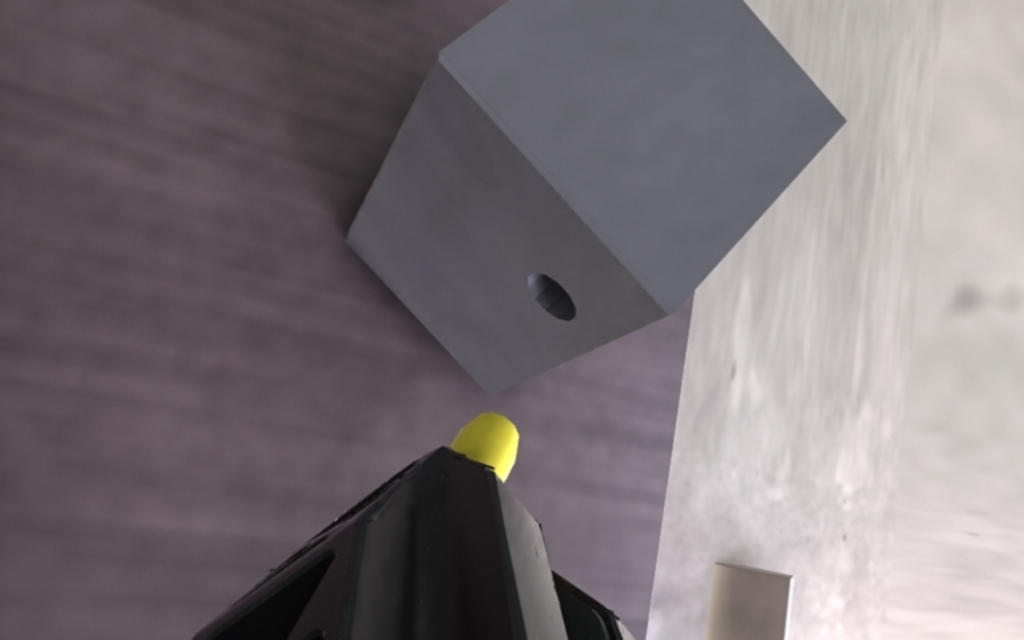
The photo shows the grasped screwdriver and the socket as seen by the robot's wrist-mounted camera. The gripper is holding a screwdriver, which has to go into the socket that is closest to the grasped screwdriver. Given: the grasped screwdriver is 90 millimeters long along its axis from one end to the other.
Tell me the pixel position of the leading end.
[495, 431]
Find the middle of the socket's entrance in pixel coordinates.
[551, 297]
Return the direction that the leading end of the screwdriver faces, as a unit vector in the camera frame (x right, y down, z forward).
[0.36, -0.54, 0.76]
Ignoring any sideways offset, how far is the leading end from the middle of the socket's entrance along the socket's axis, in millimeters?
20.9 mm
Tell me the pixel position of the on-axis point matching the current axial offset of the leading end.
[454, 393]
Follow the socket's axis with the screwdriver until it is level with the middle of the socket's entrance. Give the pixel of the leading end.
[590, 332]
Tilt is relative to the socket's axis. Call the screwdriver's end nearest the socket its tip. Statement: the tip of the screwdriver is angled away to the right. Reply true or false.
false
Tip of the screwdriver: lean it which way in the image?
Right
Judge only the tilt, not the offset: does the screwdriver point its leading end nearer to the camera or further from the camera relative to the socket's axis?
Further
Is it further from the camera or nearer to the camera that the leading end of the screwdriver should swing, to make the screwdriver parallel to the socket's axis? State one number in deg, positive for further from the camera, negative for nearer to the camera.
-26
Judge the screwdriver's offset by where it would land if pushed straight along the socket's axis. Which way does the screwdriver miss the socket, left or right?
right
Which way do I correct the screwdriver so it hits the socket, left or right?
left
